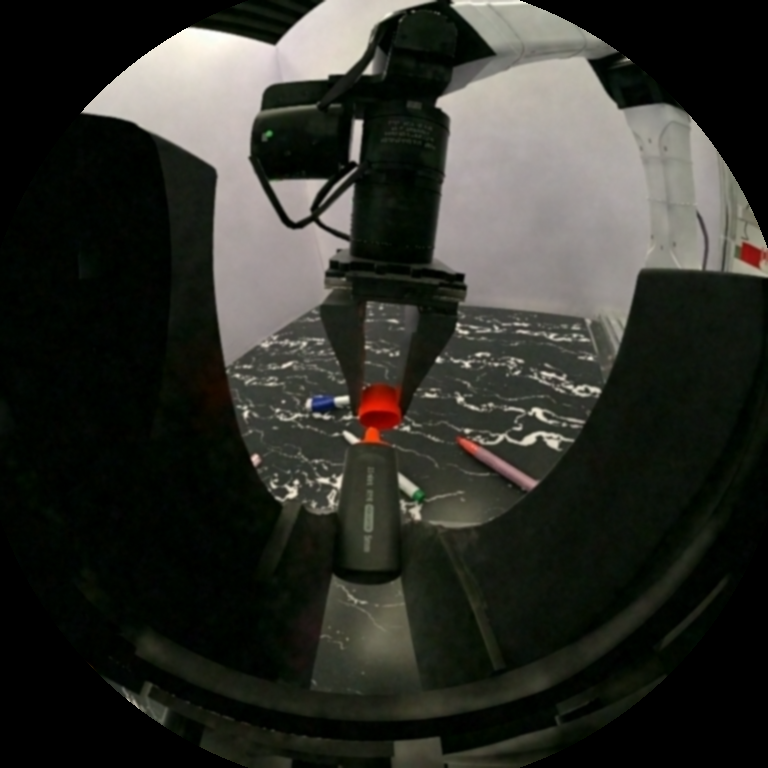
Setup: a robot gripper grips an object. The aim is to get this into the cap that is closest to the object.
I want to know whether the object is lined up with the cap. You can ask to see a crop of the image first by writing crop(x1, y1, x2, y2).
crop(310, 360, 420, 470)
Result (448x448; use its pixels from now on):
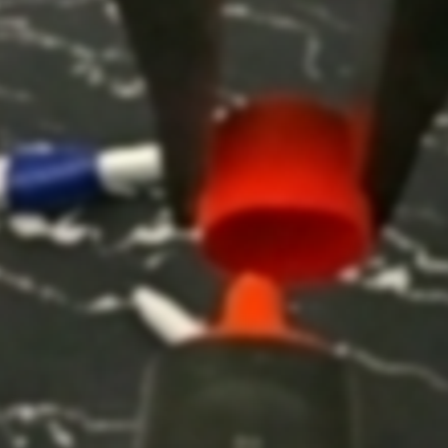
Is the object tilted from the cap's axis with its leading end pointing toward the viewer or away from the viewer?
away
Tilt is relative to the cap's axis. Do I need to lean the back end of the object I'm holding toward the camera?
No.
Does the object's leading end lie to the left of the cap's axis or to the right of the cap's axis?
left
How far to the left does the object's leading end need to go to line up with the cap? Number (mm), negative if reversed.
-4.3
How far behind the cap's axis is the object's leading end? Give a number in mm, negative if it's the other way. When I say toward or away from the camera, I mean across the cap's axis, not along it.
1.6
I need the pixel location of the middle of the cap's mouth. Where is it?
(284, 245)
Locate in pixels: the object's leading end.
(255, 278)
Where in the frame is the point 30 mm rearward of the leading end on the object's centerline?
(249, 396)
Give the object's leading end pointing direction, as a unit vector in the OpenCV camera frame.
[-0.01, -0.38, 0.93]
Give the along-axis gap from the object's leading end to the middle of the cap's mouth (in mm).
6.0 mm
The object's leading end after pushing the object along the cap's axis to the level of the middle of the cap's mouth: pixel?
(256, 252)
